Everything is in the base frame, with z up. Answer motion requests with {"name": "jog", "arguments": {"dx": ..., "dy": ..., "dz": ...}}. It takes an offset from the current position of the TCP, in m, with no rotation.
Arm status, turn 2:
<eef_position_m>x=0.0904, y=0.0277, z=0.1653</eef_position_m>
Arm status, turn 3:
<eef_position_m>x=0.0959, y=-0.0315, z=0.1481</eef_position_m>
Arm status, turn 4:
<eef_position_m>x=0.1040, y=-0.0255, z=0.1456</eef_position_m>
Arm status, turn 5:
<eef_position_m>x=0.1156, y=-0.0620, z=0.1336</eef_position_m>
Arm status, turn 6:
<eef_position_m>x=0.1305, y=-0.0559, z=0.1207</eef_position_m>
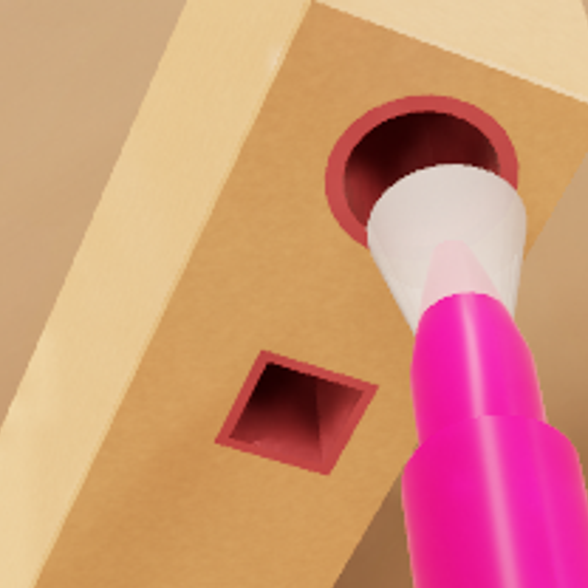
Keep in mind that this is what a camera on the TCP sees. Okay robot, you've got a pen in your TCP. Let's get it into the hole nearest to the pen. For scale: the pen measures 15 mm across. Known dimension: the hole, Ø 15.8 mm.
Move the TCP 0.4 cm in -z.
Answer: {"name": "jog", "arguments": {"dx": 0.0000, "dy": 0.0000, "dz": -0.0040}}
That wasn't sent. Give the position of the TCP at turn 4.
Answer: x=0.1040, y=-0.0255, z=0.1456
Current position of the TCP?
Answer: x=0.1305, y=-0.0559, z=0.1207
